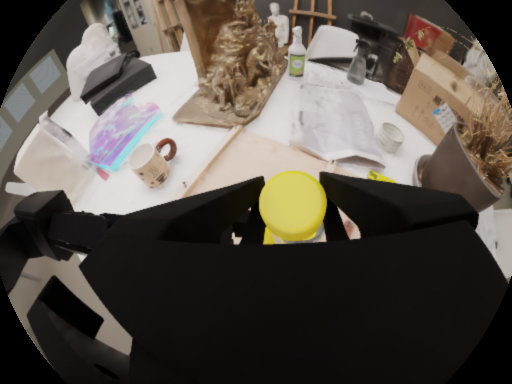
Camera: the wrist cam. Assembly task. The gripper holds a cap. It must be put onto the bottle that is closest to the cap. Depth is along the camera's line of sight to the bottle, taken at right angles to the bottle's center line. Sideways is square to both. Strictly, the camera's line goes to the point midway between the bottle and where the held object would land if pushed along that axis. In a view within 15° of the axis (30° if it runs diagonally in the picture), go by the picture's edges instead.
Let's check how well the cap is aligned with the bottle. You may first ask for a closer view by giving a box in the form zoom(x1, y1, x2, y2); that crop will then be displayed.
zoom(210, 140, 340, 270)
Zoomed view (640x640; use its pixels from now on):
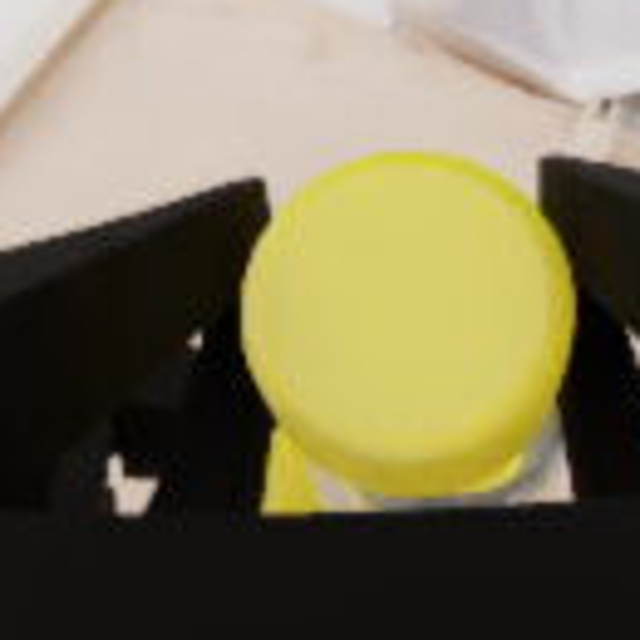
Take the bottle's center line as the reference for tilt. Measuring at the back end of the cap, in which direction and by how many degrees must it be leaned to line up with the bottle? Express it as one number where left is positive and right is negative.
-5°
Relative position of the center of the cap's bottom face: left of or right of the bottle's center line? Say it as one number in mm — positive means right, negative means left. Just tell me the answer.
-6.2
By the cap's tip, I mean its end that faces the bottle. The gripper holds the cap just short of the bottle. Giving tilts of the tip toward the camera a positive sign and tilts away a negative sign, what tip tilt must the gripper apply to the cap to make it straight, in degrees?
+10°
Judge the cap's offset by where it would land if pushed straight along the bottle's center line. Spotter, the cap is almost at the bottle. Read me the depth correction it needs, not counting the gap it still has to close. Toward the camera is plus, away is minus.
+1.1 mm
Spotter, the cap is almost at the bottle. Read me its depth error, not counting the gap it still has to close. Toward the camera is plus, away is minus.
-1.1 mm
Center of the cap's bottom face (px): (412, 350)
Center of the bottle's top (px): (457, 394)
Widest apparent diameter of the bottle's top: 233 px
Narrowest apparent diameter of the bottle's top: 218 px
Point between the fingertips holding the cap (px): (405, 221)
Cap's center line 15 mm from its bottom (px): (406, 306)
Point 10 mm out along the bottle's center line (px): (473, 360)
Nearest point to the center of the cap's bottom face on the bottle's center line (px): (464, 380)
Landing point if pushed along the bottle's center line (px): (408, 365)
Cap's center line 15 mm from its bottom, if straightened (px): (431, 286)
